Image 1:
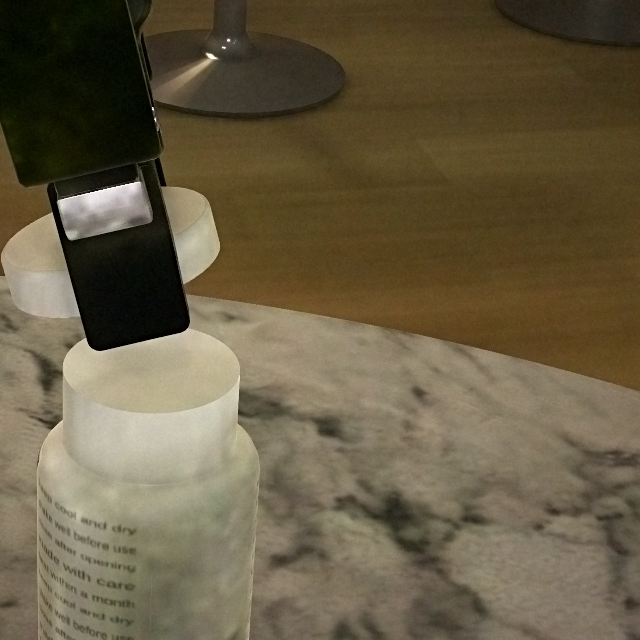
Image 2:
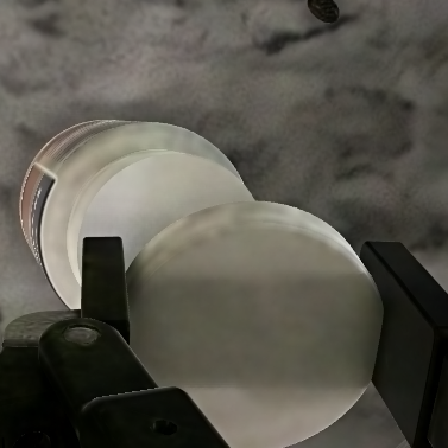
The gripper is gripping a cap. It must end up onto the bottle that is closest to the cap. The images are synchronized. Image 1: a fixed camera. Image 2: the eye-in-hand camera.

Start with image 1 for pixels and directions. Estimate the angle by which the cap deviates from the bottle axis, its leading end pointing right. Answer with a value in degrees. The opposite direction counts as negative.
16
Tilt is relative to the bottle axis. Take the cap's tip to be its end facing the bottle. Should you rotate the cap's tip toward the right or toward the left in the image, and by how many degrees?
Toward the left, 16°
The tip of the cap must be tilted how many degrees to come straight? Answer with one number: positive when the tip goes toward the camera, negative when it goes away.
-6°
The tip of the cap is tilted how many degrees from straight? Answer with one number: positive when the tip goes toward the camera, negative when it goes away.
+6°
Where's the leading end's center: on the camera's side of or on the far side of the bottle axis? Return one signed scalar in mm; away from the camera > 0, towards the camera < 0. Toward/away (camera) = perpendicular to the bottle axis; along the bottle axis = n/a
-6.5
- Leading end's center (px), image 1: (116, 271)
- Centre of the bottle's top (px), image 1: (151, 366)
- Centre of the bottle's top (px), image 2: (172, 249)
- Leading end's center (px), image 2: (239, 318)
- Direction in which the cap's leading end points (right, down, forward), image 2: [0.01, -0.43, 0.90]
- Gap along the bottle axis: 27.8 mm
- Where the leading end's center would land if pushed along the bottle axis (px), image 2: (200, 288)
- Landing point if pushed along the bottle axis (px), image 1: (115, 379)
